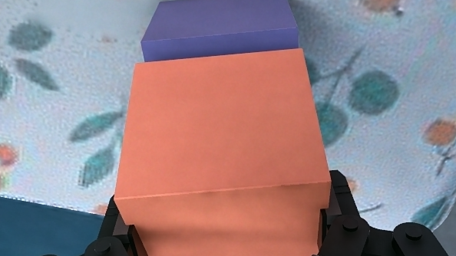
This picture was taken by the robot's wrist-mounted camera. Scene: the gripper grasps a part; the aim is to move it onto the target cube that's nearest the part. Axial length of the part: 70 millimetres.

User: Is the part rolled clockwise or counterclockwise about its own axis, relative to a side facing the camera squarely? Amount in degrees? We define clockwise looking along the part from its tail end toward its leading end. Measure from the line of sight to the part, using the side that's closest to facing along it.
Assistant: 4 degrees counterclockwise
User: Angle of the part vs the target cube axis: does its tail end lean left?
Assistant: No
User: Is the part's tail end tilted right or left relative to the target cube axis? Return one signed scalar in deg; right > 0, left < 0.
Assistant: +2
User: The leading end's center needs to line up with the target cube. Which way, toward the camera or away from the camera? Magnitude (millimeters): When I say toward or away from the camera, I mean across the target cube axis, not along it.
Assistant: 0.1 mm toward
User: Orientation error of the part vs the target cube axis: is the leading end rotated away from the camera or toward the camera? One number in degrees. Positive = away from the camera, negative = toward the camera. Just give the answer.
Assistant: -16
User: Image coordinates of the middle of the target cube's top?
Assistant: [226, 105]
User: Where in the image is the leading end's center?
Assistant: [226, 115]
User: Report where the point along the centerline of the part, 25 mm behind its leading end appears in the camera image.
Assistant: [228, 155]
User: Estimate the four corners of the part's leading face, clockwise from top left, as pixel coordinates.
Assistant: [134, 62], [302, 47], [299, 157], [167, 169]
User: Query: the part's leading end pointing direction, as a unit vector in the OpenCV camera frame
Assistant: [-0.05, -0.76, 0.65]
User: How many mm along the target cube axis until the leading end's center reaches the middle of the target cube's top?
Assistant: 10.1 mm
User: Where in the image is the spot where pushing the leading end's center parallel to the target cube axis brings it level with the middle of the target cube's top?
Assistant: [226, 106]
